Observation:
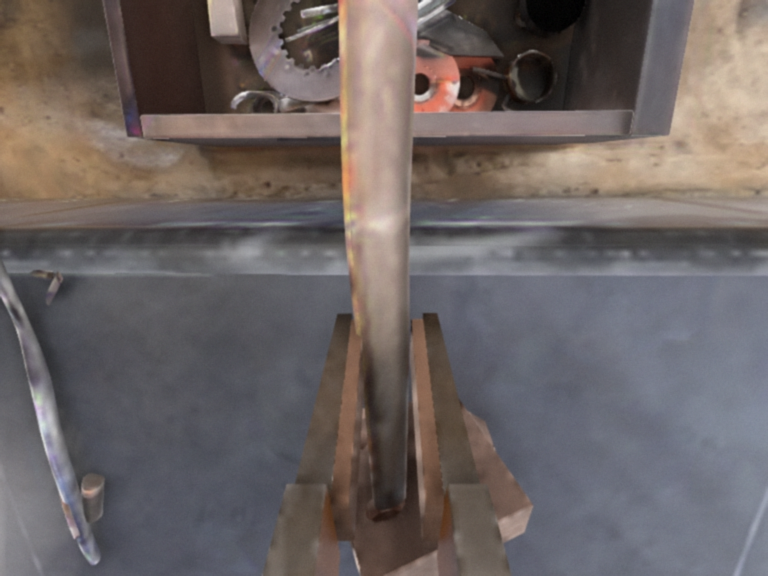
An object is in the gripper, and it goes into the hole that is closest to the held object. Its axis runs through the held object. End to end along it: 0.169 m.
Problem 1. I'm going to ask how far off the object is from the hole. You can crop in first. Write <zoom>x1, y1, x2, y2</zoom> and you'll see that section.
<zoom>300, 390, 470, 560</zoom>
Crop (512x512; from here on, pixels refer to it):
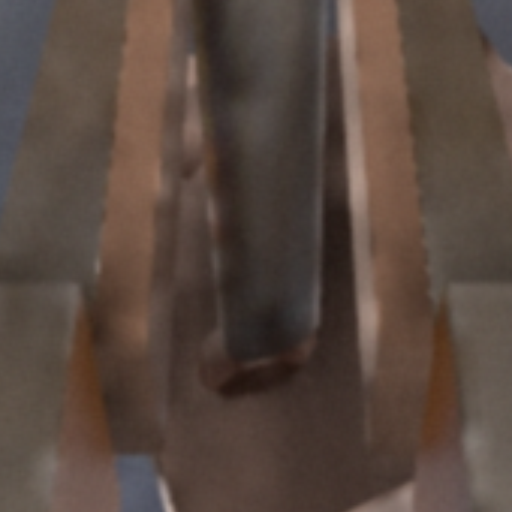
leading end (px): [269, 341]
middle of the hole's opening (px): [255, 350]
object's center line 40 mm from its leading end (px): [265, 36]
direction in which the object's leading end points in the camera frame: [0.02, 0.92, 0.40]
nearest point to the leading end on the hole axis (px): [254, 337]
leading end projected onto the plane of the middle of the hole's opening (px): [270, 354]
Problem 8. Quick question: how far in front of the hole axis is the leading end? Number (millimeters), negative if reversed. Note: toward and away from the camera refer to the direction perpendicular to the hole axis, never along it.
0.6
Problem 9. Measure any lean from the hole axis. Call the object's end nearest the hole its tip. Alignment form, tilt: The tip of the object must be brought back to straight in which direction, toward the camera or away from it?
The tip must be brought back 11° away from the camera.
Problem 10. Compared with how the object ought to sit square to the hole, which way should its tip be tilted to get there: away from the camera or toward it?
Away from the camera
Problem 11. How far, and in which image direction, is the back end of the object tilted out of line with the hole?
3° to the right
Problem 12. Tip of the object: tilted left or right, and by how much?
Left by 3°
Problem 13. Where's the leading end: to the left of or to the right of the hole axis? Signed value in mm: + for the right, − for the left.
1.6
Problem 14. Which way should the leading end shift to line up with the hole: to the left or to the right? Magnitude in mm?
left, 1.6 mm
